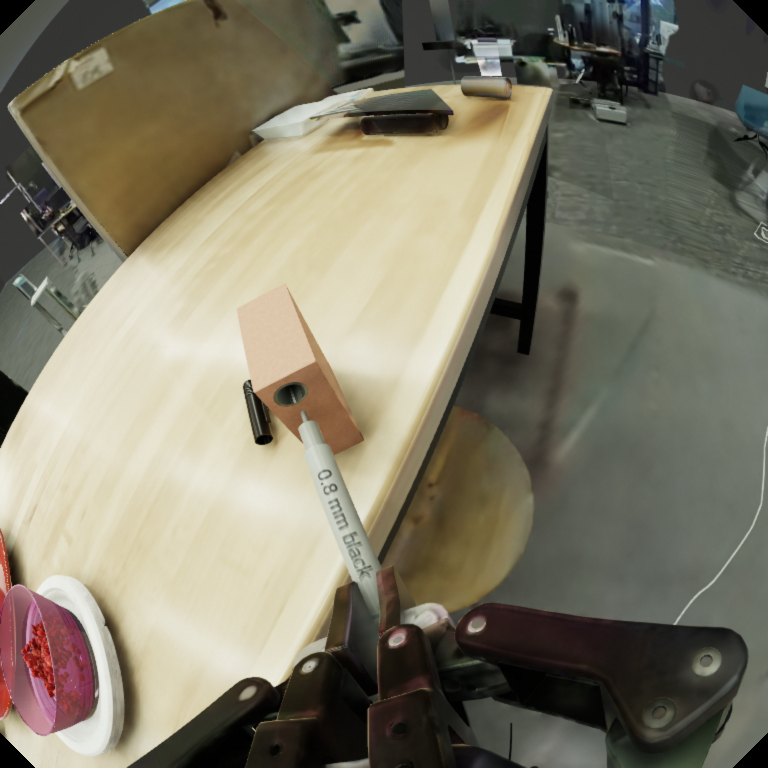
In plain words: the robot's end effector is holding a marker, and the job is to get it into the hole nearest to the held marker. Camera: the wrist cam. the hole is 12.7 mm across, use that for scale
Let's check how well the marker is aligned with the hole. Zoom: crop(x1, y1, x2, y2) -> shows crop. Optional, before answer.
crop(210, 360, 360, 510)
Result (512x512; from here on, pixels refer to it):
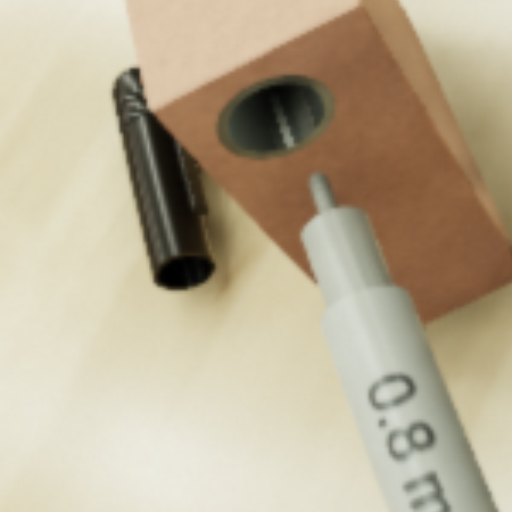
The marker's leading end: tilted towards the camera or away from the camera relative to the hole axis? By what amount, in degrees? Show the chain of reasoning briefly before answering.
If it were straight, the marker would be seen about 54° from end-on
It's seen about 58° from end-on
Its tail end leans 58 - 54 = 4° away from the camera, so its leading end points towards the camera
Answer: 4° towards
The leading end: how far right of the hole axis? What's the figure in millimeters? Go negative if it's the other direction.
+2.5
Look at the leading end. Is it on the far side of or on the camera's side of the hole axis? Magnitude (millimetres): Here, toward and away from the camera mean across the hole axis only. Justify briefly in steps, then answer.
Leading end at [316, 174], hole at [276, 118]
Gap along the axis ≈ 3.2 mm
Pushed straight in, it lands at [309, 155]
Its miss has a component of 45.6 px away from the camera
Scale that way ≈ 4.84 px/mm
Offset = 45.6 / 4.84 = 9.4 mm
Answer: 9.4 mm to the far side
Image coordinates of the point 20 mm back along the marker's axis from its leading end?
[363, 306]
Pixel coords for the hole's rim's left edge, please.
[228, 134]
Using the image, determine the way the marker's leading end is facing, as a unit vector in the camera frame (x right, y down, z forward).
[-0.40, -0.76, 0.51]
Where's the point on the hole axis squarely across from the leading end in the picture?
[282, 137]
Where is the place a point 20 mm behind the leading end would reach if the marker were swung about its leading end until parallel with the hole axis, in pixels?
[361, 301]
